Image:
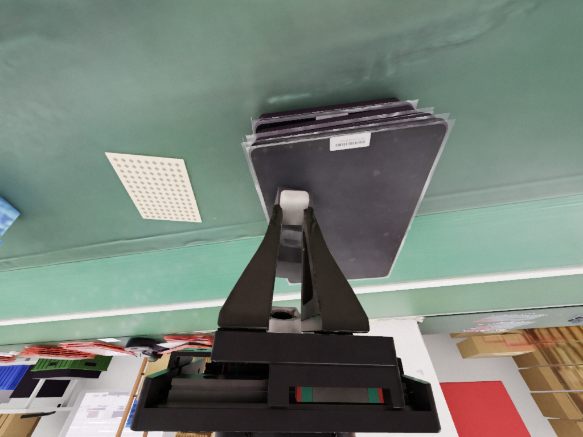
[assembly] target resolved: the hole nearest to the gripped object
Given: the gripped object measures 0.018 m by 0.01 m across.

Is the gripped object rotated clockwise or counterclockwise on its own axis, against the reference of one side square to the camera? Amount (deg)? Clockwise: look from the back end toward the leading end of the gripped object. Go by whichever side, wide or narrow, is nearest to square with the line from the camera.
8° counterclockwise
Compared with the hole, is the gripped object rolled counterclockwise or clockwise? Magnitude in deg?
2° counterclockwise
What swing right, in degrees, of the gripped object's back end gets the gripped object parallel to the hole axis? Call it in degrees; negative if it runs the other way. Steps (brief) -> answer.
Leading end at (291, 221)
20 mm back along its center line: (294, 200)
If it were straight, that would be at (298, 201)
The difference has a component of 4.2 px left
At about 1.56 px/mm, that's 4.2 / 1.56 = 2.7 mm
Its back end leans asin(2.7 / 20) = 8° that way, so its leading end points right
Final answer: +8
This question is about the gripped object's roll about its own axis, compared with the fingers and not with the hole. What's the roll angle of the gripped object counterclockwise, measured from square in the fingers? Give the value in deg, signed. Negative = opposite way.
+3
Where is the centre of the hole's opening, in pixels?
(296, 238)
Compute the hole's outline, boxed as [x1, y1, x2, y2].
[282, 229, 310, 247]
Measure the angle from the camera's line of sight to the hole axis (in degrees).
38
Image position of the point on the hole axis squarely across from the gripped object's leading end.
(302, 225)
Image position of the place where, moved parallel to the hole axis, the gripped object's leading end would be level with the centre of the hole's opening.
(286, 234)
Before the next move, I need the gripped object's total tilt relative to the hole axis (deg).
8
